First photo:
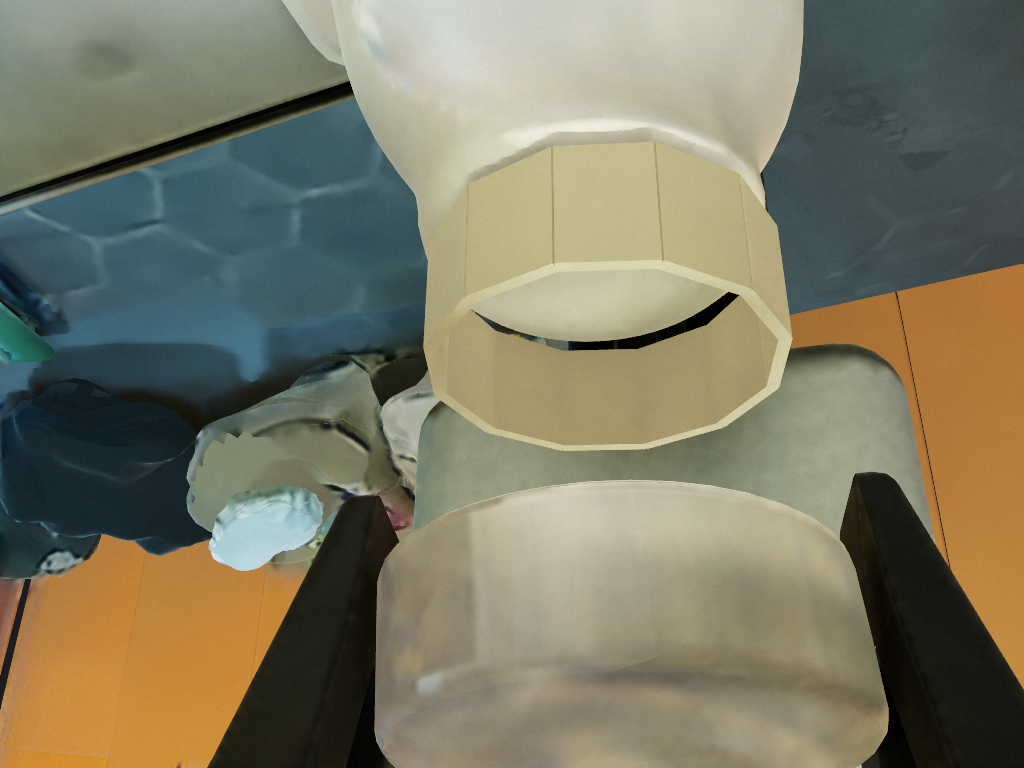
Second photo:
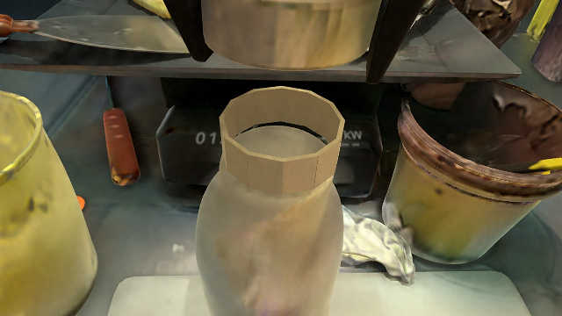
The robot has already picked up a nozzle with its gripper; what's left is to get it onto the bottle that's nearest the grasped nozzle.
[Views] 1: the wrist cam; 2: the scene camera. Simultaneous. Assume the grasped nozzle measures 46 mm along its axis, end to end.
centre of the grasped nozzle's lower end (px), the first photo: (612, 577)
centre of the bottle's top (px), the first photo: (606, 367)
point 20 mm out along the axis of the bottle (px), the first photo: (613, 541)
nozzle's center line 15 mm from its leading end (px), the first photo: (615, 737)
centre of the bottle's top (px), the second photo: (282, 118)
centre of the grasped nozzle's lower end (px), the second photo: (287, 39)
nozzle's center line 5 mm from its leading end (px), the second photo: (287, 20)
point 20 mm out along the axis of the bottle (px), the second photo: (285, 59)
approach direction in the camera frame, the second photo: [-0.03, 0.74, 0.67]
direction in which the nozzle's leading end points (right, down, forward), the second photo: [-0.02, 0.75, 0.66]
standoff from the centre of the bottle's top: 24.7 mm
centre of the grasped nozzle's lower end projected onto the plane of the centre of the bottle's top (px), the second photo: (283, 114)
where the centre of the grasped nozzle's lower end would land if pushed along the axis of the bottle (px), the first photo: (603, 354)

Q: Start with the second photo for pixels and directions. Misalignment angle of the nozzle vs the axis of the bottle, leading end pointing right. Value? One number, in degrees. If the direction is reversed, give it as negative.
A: 0.5

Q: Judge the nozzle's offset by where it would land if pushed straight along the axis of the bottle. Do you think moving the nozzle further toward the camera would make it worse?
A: No

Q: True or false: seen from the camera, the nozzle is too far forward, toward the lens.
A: False

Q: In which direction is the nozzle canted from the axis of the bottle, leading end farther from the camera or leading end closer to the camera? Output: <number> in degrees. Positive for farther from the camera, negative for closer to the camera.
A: -1.2

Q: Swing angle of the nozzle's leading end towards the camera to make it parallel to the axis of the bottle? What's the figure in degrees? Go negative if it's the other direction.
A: -1.2
